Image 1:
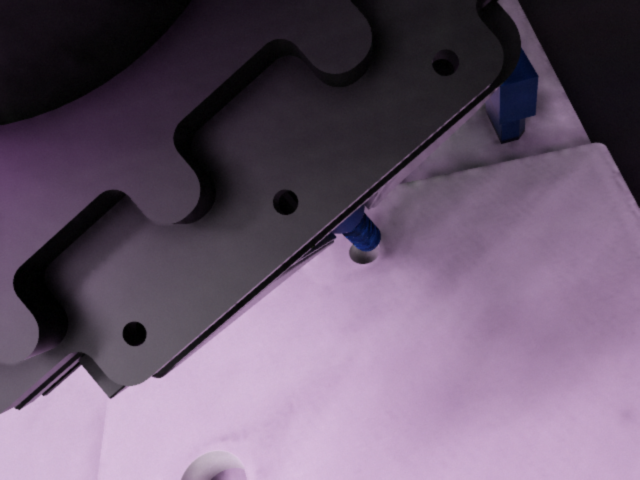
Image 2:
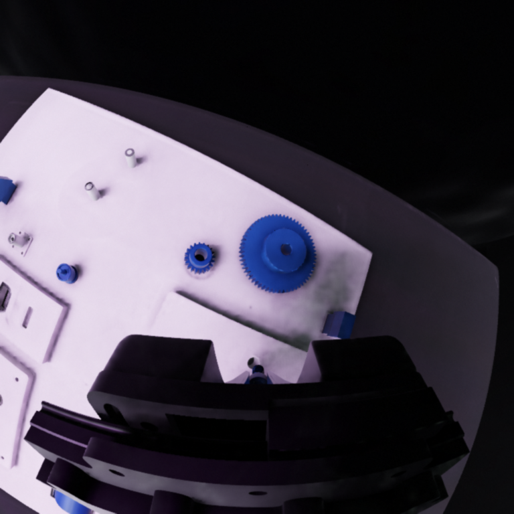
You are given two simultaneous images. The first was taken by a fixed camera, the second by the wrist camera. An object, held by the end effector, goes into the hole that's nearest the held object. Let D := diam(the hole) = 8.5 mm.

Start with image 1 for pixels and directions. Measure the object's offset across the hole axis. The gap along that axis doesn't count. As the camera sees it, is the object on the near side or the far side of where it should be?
the near side
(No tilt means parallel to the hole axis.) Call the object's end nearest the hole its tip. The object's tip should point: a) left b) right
a
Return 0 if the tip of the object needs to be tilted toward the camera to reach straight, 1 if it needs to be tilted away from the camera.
0
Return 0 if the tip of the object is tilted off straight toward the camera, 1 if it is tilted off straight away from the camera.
1
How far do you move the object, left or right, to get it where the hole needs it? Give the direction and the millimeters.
1.7 mm left
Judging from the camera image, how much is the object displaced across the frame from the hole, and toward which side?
1.7 mm toward the right
